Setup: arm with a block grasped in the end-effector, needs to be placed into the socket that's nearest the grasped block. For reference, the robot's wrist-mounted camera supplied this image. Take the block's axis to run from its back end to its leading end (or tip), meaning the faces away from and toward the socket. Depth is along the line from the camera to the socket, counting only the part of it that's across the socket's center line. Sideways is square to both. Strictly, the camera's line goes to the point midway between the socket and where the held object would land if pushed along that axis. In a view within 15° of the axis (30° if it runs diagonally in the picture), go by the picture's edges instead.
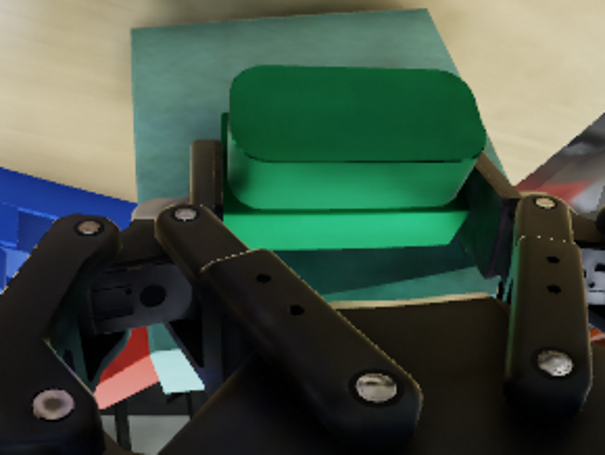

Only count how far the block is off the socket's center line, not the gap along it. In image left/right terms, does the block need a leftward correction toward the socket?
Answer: No
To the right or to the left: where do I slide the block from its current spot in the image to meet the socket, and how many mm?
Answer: To the right, 15.2 mm
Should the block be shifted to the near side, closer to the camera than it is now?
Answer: Yes
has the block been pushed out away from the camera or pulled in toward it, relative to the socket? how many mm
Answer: pushed out away from the camera, 1.4 mm
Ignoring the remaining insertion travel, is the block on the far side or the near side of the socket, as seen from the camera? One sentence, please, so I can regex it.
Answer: It is on the far side.
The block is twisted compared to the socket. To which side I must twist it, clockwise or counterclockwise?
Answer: Counterclockwise
